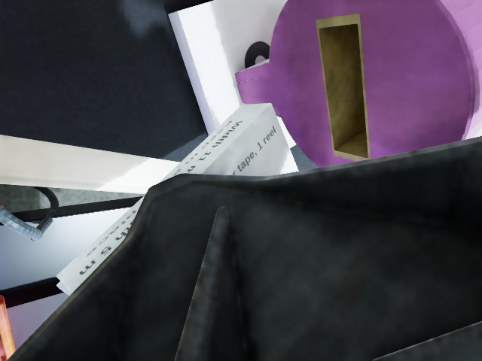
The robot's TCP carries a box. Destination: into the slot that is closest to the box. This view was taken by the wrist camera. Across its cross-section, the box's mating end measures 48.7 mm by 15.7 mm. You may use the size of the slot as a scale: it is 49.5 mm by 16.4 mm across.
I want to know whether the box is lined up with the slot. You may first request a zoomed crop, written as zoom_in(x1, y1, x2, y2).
zoom_in(150, 0, 450, 300)
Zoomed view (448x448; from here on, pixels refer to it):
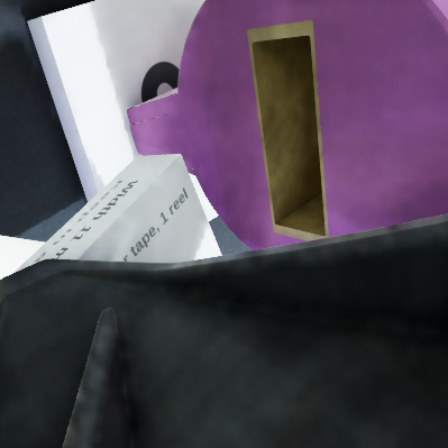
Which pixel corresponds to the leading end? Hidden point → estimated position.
[190, 227]
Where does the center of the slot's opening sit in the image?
[290, 144]
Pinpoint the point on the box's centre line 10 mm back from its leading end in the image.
[172, 249]
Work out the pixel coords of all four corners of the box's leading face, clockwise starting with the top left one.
[137, 154], [183, 151], [237, 292], [196, 285]
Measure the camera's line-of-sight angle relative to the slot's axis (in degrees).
42.4 degrees
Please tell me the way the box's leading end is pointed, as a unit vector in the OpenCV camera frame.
[0.57, -0.66, 0.49]
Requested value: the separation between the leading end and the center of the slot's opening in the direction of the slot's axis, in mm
20.2 mm
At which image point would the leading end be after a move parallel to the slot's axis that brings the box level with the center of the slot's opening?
[238, 198]
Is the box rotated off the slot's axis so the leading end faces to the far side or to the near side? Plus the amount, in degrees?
far side, 6.6 degrees
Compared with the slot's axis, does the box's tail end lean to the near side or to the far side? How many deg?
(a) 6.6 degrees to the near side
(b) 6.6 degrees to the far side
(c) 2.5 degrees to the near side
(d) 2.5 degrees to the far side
a
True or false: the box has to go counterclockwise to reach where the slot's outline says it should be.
False.
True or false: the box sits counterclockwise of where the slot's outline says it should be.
True.
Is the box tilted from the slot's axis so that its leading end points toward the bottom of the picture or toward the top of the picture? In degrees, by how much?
up, 14.5 degrees
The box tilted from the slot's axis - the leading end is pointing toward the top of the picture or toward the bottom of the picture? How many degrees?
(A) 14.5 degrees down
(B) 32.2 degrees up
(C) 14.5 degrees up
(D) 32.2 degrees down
C
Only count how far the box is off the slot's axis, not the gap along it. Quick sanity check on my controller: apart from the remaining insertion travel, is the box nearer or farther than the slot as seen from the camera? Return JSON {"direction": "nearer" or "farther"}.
{"direction": "farther"}
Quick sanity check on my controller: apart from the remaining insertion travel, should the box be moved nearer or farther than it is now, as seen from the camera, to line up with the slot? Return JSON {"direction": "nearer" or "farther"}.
{"direction": "nearer"}
